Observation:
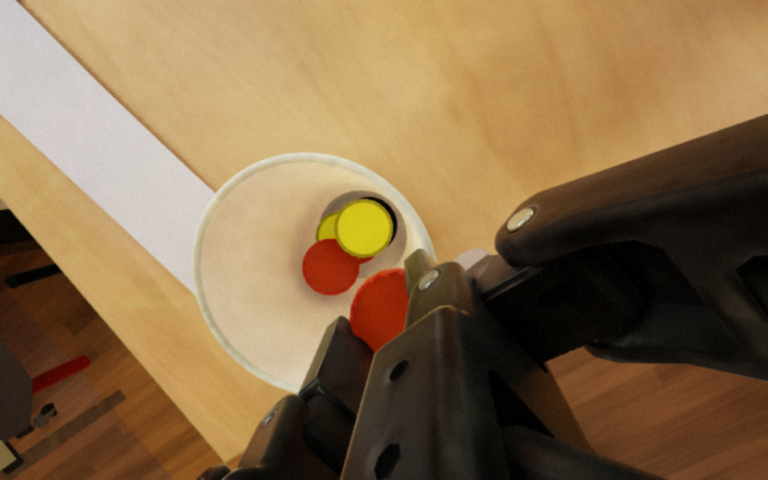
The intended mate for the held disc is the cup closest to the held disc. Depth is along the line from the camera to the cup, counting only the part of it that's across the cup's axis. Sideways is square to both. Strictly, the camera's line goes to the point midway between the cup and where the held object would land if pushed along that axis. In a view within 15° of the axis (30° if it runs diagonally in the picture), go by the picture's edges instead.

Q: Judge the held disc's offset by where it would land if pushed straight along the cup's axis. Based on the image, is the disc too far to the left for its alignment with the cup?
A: No
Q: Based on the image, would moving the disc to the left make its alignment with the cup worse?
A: No
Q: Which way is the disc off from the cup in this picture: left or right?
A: right
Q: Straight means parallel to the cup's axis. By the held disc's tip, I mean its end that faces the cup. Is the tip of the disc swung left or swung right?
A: It's swung left.
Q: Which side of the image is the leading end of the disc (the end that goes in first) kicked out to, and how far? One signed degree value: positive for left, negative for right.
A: 3°
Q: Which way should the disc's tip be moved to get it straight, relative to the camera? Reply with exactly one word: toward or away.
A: toward
